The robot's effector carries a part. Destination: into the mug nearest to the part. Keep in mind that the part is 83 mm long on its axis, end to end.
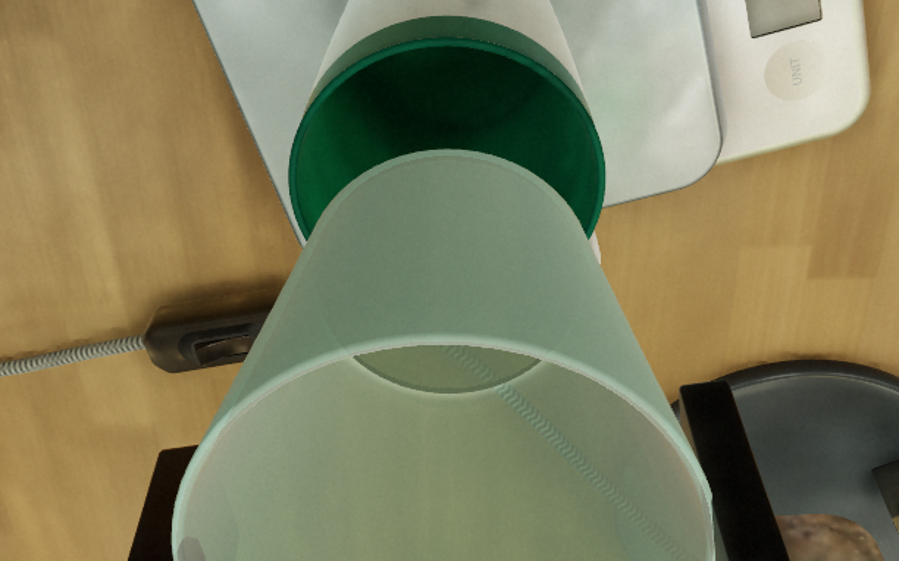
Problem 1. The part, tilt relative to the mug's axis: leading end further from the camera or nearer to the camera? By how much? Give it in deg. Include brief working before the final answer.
Leading end at [448, 278]
50 mm back along its center line: [445, 426]
If it were straight, that would be at [446, 445]
The difference has a component of 18.3 px nearer to the camera
At about 4.5 px/mm, that's 18.3 / 4.5 = 4.1 mm
Its rear end leans asin(4.1 / 50) = 5° that way, so its leading end points further from the camera
Answer: 5° further
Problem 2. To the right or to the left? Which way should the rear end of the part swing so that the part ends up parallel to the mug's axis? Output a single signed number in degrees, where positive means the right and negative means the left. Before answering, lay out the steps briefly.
Leading end at [448, 278]
50 mm back along its center line: [445, 426]
If it were straight, that would be at [446, 445]
The difference has a component of 1.0 px to the left
At about 6.01 px/mm, that's 1.0 / 6.01 = 0.2 mm
Its rear end leans asin(0.2 / 50) = 0° that way
Answer: 0
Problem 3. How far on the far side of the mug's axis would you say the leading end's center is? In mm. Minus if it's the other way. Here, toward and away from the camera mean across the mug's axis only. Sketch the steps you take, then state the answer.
Leading end at [448, 278], mug at [446, 189]
Gap along the axis ≈ 37.3 mm
Pushed straight in, it lands at [449, 189]
Its miss has a component of 0.4 px nearer to the camera
Scale that way ≈ 3.73 px/mm
Offset = 0.4 / 3.73 = 0.1 mm
Answer: -0.1
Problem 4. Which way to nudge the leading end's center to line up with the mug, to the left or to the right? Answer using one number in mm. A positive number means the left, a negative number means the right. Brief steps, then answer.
Leading end at [448, 278], mug at [446, 189]
Gap along the axis ≈ 37.3 mm
Pushed straight in, it lands at [449, 189]
Its miss has a component of 2.9 px to the right
Scale that way ≈ 4.27 px/mm
Offset = 2.9 / 4.27 = 0.7 mm
Answer: 0.7
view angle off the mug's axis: 29°
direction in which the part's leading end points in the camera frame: [0.02, -0.48, 0.88]
